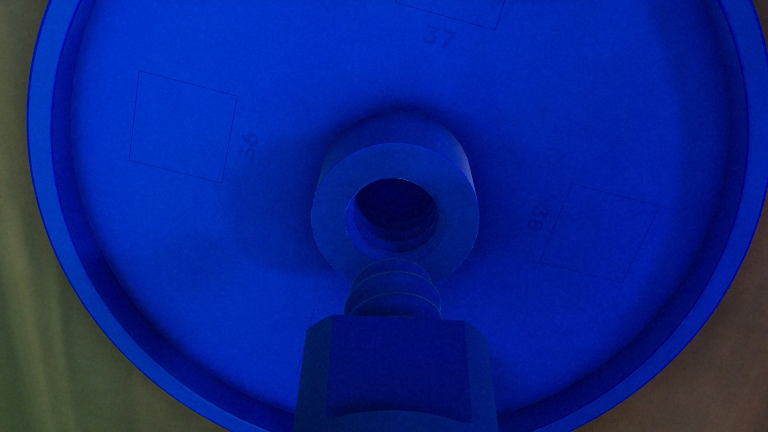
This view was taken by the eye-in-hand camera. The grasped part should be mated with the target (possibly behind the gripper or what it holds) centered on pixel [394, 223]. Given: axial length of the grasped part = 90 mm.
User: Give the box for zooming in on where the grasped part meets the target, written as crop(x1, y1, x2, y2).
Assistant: crop(220, 72, 580, 432)
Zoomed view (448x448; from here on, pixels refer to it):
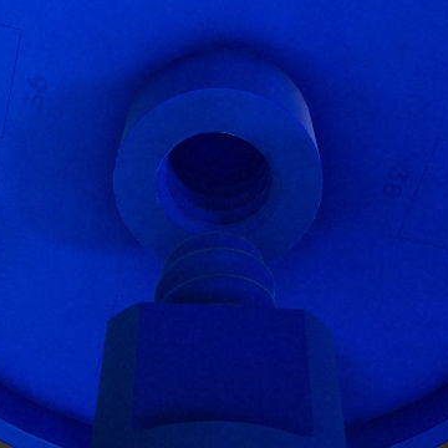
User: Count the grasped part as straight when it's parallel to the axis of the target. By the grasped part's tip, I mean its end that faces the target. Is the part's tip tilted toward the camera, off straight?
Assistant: Yes.
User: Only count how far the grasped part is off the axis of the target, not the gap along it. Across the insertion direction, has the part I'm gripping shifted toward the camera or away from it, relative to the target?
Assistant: It has shifted away from the camera.
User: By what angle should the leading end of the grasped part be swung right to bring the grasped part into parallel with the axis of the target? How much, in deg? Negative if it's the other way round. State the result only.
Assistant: 1
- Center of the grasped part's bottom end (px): [215, 260]
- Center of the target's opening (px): [217, 188]
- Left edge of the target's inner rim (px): [154, 186]
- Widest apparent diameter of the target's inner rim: 125 px
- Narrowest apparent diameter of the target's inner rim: 110 px
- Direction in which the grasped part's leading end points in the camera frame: [0.01, -0.65, 0.76]
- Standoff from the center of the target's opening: 21.5 mm
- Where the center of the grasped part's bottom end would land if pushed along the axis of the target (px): [217, 207]
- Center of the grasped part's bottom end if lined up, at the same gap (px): [215, 239]
